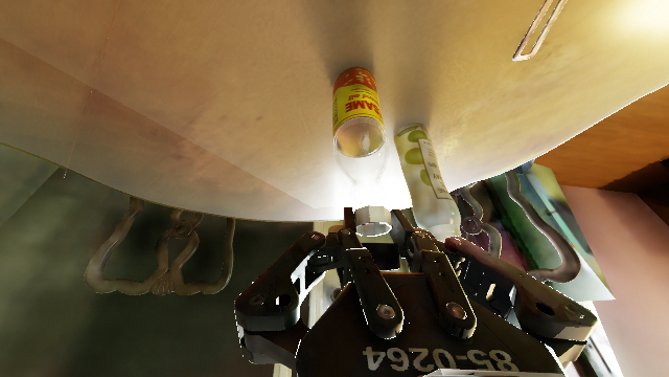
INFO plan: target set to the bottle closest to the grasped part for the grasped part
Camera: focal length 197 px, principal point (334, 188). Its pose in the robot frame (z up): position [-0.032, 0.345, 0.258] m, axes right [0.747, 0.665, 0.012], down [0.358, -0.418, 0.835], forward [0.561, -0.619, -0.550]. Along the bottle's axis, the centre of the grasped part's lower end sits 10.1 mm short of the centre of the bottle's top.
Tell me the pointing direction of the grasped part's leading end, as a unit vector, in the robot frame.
[-0.19, 0.25, -0.95]
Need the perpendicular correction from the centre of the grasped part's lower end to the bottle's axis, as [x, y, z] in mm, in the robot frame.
[0.1, 0.3, 0.0]
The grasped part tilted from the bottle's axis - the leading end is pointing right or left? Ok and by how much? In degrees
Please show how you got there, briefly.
Leading end at (374, 242)
10 mm back along its center line: (374, 256)
If it were straight, that would be at (375, 256)
The difference has a component of 1.2 px left
At about 1.39 px/mm, that's 1.2 / 1.39 = 0.9 mm
Its tail end leans asin(0.9 / 10) = 5° that way, so its leading end points right
So: right, 5°
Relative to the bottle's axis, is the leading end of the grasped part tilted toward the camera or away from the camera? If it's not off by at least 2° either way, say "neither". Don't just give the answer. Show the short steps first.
If it were straight, the grasped part would be seen about 72° from end-on
It's seen about 90° from end-on
Its tail end leans 90 - 72 = 18° away from the camera, so its leading end points toward the camera
So: toward
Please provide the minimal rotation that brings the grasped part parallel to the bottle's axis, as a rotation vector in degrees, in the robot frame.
[-14, -11, 0]
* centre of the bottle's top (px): (372, 229)
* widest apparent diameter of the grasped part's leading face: 48 px
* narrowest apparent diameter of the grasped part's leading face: 0 px
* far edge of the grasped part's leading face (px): (374, 242)
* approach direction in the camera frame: [-0.01, -0.84, 0.55]
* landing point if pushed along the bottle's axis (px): (372, 229)
